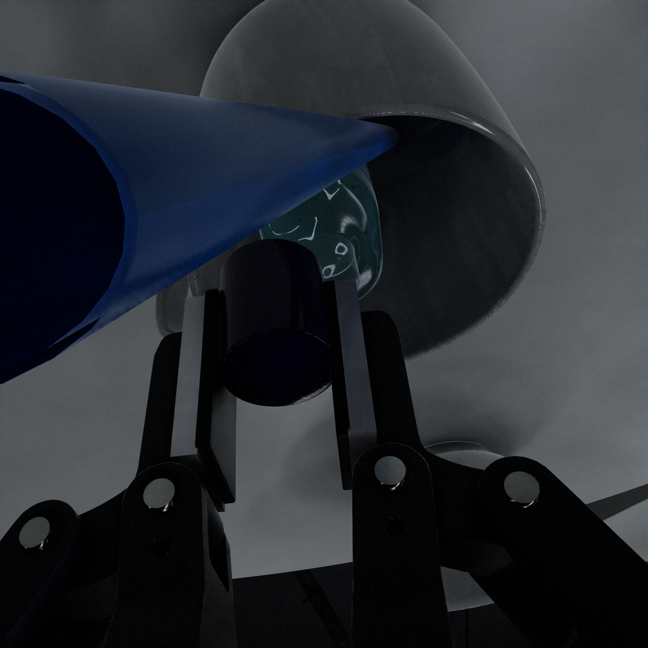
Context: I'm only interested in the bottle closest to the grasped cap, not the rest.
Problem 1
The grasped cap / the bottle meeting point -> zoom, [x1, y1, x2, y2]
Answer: [80, 80, 460, 460]
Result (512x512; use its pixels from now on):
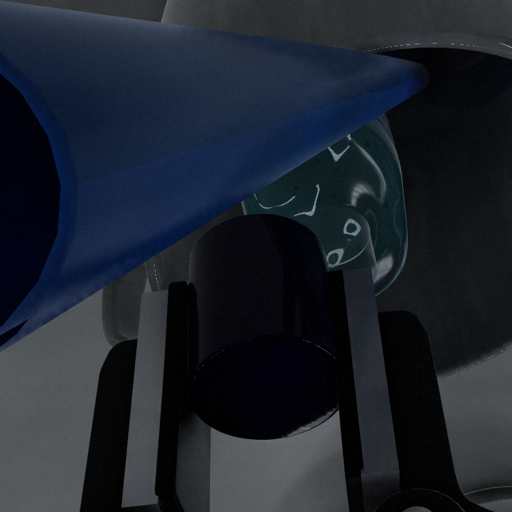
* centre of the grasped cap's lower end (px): [257, 267]
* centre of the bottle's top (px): [329, 236]
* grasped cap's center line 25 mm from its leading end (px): [269, 385]
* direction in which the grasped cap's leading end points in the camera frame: [-0.13, -0.72, 0.68]
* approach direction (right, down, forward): [-0.12, -0.76, 0.64]
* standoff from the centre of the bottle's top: 17.6 mm
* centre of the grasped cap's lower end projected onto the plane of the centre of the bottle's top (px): [250, 195]
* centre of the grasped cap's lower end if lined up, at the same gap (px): [341, 306]

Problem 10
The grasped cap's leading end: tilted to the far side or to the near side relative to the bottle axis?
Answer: far side

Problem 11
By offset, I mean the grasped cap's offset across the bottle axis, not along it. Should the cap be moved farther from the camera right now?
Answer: Yes

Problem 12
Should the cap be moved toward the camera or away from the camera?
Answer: away from the camera

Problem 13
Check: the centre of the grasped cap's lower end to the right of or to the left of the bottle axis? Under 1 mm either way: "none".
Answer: left

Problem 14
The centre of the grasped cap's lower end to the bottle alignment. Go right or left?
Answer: right
